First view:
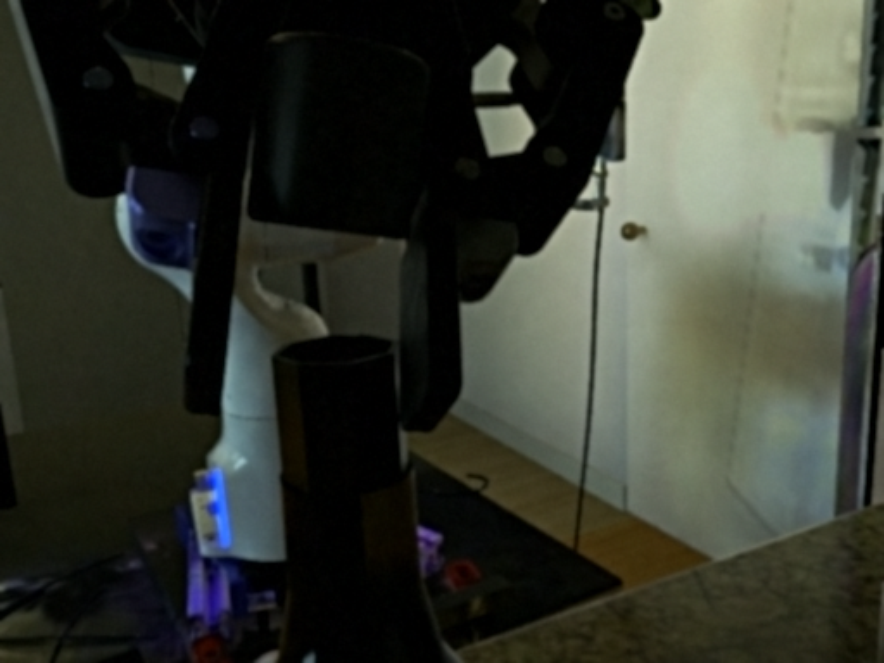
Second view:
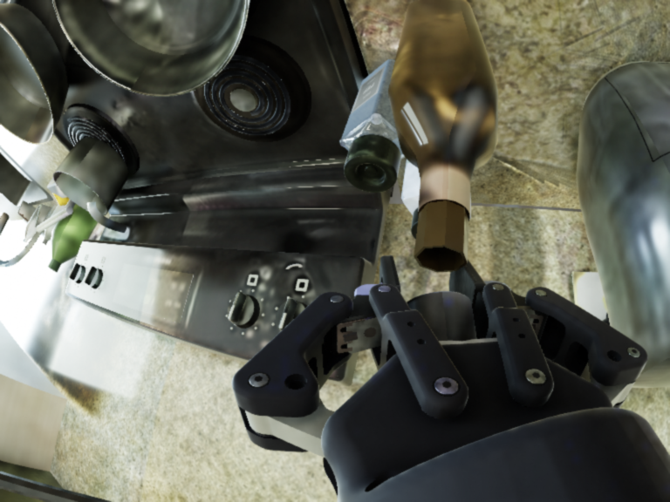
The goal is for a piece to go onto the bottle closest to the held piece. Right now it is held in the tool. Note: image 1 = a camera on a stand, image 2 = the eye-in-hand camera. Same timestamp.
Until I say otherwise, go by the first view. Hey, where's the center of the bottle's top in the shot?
(337, 348)
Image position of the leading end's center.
(328, 230)
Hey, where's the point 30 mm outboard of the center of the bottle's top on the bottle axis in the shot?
(325, 193)
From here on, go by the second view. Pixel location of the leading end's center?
(436, 305)
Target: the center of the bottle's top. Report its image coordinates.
(440, 259)
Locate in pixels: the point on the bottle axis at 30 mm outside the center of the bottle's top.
(434, 320)
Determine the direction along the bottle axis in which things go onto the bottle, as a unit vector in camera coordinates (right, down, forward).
[0.23, -0.85, 0.47]
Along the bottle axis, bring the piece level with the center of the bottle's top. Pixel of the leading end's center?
(440, 259)
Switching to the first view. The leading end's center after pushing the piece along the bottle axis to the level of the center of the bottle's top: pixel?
(337, 348)
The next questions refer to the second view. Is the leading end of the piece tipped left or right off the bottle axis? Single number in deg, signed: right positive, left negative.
-12
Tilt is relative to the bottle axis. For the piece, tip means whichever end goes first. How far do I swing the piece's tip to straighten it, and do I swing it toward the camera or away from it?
2°, toward the camera
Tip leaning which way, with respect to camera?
Away from the camera.
